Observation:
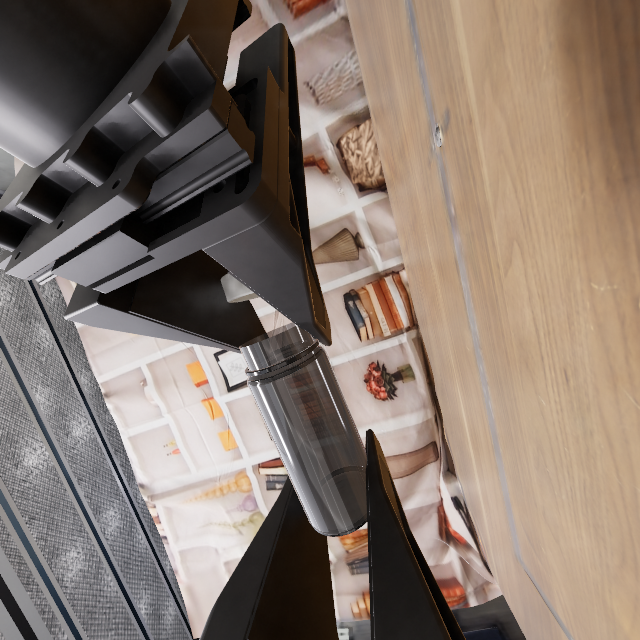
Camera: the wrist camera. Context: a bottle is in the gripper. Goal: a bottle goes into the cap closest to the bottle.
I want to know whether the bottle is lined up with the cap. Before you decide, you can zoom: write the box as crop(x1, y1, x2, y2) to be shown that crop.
crop(90, 220, 410, 540)
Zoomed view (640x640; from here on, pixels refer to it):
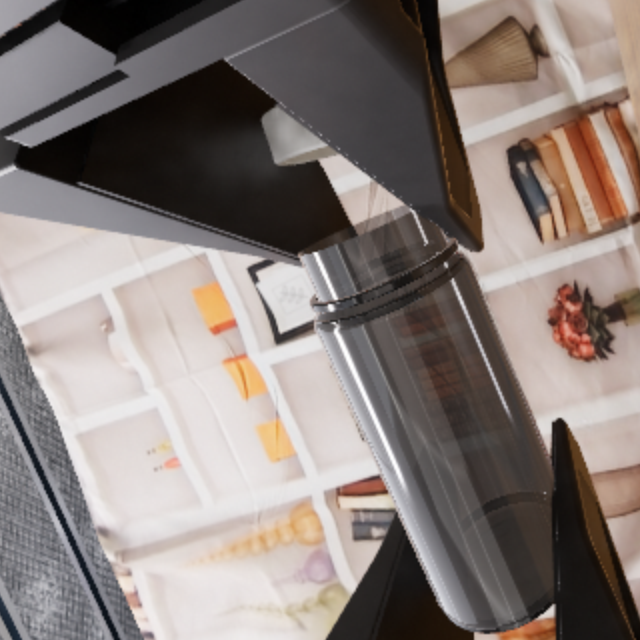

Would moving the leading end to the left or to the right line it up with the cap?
Right

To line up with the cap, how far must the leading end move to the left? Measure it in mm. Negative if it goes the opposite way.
-2.5

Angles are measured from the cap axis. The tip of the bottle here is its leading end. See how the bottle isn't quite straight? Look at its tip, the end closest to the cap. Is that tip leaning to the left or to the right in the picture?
Left

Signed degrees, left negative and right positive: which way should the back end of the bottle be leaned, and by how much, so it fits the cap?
-6°

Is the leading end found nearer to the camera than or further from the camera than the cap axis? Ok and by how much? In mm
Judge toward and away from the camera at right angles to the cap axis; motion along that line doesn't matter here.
Can't tell exactly from this view: probably between 26.0 mm nearer and 2.0 mm nearer. A closer look or another angle would help.
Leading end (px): [365, 225]
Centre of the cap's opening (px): [352, 145]
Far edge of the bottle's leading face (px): [364, 220]

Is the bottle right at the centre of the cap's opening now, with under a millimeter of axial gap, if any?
No
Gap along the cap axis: 18.2 mm
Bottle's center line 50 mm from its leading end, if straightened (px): [431, 438]
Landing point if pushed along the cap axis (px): [340, 144]
